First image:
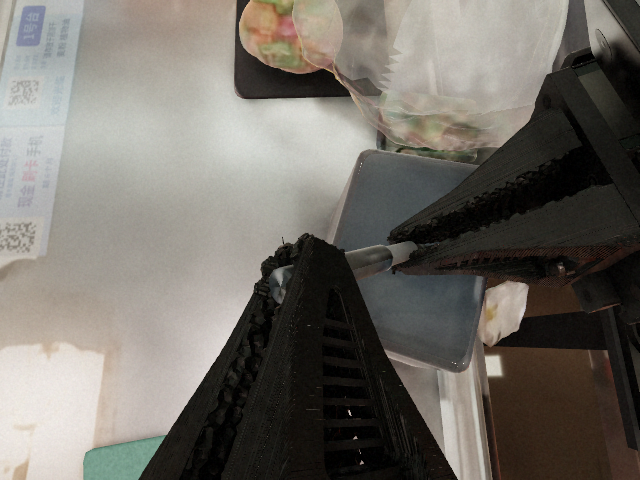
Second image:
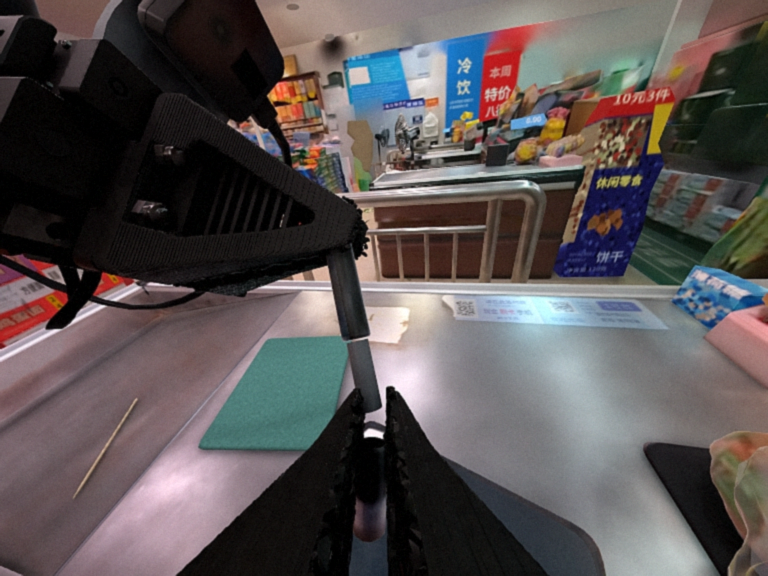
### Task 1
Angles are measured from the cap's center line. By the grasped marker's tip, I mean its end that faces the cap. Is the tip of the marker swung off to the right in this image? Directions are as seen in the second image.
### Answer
Yes.
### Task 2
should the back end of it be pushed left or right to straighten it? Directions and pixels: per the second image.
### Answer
right
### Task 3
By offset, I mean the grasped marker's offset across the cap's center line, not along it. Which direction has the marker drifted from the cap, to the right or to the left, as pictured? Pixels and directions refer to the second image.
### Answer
It has drifted to the left.
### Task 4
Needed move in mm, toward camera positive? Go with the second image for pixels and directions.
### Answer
-3.5 mm
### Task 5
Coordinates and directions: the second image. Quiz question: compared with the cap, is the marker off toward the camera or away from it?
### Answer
Toward it
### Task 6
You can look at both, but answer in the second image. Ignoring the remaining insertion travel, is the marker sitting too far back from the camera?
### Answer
No.
